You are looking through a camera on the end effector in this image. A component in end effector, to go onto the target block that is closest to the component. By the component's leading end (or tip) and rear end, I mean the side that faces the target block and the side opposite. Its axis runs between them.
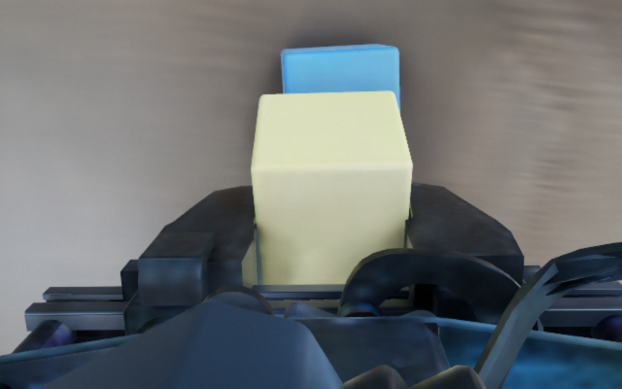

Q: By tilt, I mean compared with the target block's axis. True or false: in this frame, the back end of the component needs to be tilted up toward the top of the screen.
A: True

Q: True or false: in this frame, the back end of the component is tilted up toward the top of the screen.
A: False

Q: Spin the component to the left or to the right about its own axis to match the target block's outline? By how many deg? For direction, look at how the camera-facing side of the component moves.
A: left, 0.7°

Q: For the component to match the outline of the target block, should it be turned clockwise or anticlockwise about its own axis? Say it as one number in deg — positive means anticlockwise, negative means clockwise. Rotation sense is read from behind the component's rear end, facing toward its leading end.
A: 0.7

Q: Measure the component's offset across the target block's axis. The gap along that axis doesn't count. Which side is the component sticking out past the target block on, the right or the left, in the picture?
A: left

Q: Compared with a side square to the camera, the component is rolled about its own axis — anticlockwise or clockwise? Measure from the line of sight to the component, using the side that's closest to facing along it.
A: clockwise

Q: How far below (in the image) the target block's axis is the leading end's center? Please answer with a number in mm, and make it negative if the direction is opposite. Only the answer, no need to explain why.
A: 5.9

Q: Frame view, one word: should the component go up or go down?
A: up
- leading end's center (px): (328, 205)
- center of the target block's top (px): (346, 168)
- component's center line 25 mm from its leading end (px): (332, 276)
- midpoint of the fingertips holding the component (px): (331, 236)
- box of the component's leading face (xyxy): [259, 88, 394, 297]
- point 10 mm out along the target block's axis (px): (351, 177)
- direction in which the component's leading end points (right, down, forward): [-0.01, -0.59, 0.81]

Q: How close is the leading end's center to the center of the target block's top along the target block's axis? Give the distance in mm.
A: Unclear from nearly end-on: about 9 to 27 mm. A side view would settle it.
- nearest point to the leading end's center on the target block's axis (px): (353, 181)
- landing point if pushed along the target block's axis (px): (323, 191)
